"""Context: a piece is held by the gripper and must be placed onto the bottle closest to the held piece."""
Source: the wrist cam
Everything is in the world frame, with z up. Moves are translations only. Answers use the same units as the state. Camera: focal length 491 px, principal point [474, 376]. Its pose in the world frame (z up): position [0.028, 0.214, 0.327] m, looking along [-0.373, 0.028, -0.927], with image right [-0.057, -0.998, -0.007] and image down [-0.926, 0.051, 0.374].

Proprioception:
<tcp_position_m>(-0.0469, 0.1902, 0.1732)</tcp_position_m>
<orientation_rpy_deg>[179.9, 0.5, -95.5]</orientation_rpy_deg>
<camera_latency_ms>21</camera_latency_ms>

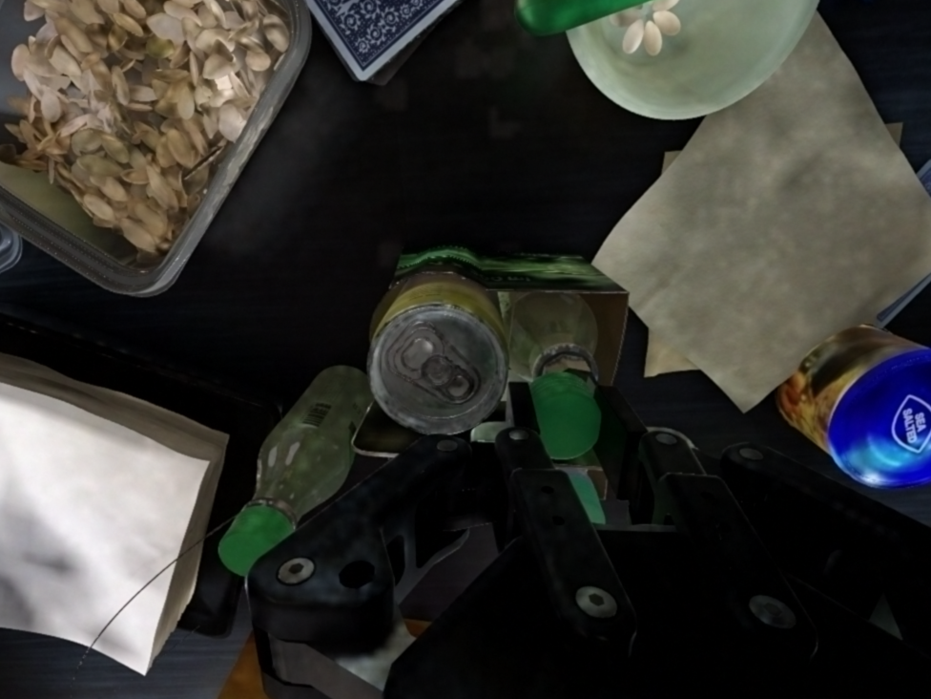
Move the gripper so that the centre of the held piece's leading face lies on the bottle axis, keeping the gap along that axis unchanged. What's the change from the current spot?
(0.0021, -0.0067, 0.0000)
